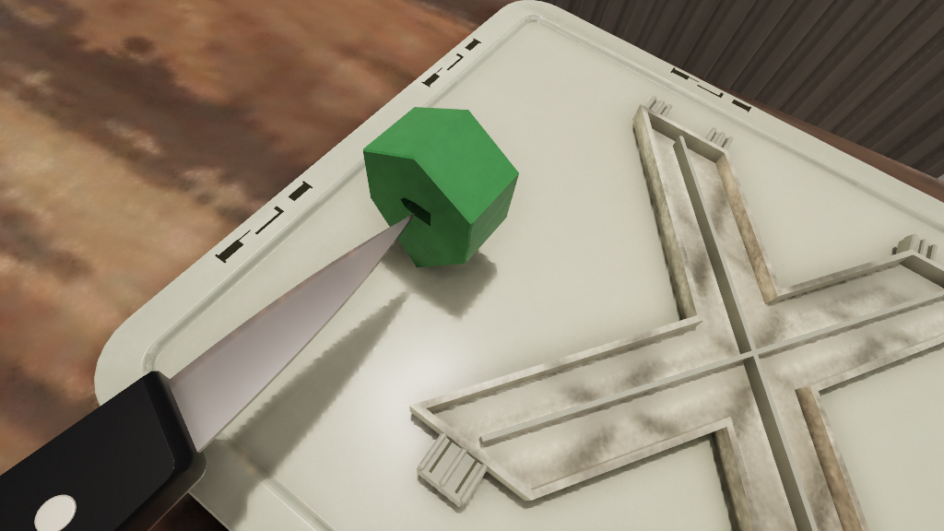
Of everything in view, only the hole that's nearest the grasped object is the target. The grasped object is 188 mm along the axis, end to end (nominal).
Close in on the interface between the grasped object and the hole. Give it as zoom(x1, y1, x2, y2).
zoom(330, 180, 460, 310)
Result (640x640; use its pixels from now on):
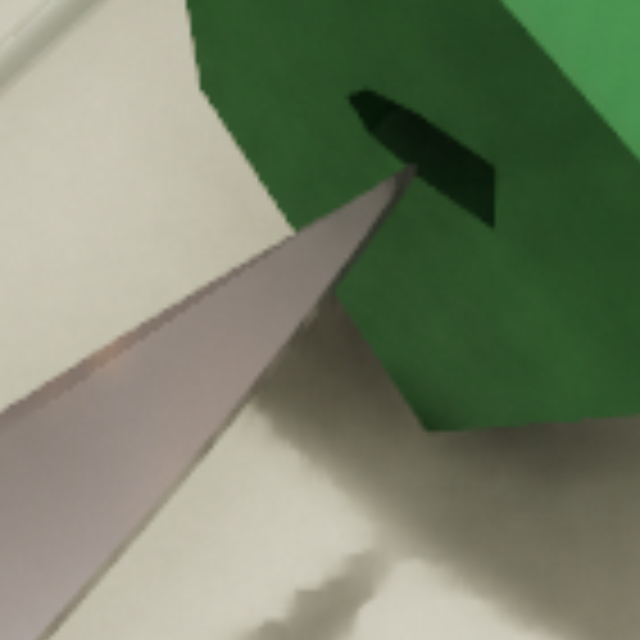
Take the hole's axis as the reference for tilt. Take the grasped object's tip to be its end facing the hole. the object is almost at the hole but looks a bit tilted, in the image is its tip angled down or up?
its tip is angled down.
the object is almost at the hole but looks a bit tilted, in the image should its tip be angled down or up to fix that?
its tip should be angled up.
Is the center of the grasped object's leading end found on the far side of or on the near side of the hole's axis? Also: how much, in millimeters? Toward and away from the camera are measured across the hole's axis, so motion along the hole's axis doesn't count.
Far side, 0.8 mm
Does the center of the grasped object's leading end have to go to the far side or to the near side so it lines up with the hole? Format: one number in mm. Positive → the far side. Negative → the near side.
-0.8
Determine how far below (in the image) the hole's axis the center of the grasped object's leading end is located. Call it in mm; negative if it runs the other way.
0.6
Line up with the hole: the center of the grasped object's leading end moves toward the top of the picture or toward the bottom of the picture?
Up
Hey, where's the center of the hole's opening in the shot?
(420, 147)
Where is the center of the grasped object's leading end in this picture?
(413, 169)
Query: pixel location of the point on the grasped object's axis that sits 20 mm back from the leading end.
(148, 395)
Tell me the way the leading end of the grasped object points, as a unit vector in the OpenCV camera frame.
[0.61, -0.63, 0.49]
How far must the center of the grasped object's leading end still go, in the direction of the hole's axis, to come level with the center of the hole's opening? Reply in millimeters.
0.9 mm
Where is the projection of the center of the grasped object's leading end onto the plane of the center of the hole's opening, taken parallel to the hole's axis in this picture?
(423, 159)
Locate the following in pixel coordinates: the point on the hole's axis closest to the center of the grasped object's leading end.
(409, 157)
